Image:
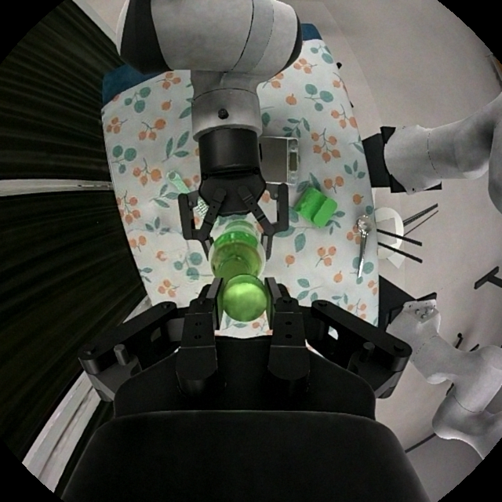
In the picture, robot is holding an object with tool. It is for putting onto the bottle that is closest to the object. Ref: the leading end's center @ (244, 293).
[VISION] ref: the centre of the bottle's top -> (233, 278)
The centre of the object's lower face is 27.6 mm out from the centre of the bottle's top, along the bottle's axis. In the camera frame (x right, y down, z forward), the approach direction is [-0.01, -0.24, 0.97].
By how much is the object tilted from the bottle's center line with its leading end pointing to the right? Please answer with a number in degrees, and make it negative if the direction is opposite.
-1

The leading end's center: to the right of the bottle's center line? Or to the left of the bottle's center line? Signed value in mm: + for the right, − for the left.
9

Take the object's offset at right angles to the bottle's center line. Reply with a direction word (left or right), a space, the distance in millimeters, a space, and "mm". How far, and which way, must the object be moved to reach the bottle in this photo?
left 9 mm
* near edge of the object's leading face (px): (246, 273)
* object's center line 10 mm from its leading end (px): (244, 299)
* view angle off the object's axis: 25°
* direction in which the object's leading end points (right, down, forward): [-0.03, -0.24, 0.97]
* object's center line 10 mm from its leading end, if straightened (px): (244, 299)
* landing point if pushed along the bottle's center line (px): (245, 279)
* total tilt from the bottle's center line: 1°
